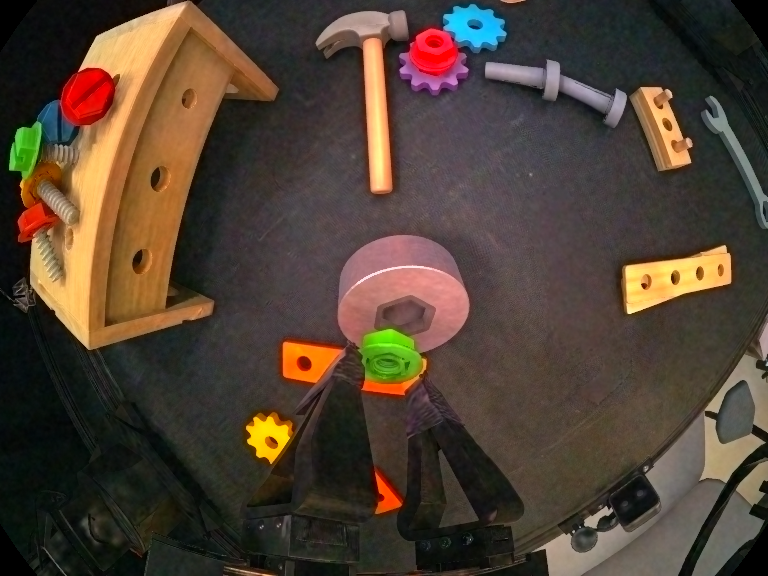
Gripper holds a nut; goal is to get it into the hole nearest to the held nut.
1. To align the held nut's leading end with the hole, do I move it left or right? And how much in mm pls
10 mm right
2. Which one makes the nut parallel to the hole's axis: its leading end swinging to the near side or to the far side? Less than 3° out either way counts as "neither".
neither
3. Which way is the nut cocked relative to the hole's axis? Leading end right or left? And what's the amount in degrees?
6° right
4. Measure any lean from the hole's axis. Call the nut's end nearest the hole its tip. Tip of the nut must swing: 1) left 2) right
1
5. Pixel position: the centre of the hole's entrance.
(404,318)
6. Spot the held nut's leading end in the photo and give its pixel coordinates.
(387,345)
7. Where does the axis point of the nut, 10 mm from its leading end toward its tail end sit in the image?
(386,362)
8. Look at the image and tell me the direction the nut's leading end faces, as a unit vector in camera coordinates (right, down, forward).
[0.04, -0.68, 0.74]
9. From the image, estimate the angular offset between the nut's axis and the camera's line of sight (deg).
53
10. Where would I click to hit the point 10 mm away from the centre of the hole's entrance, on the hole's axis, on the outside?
(406,333)
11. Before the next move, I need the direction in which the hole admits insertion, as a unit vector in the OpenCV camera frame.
[-0.06, -0.68, 0.73]
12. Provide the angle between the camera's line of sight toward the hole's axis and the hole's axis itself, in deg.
49
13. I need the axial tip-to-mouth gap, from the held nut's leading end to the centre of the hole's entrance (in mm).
17
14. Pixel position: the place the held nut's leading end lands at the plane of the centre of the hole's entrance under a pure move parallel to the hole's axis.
(385,320)
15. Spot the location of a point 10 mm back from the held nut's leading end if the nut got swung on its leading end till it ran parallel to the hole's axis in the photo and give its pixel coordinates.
(388,362)
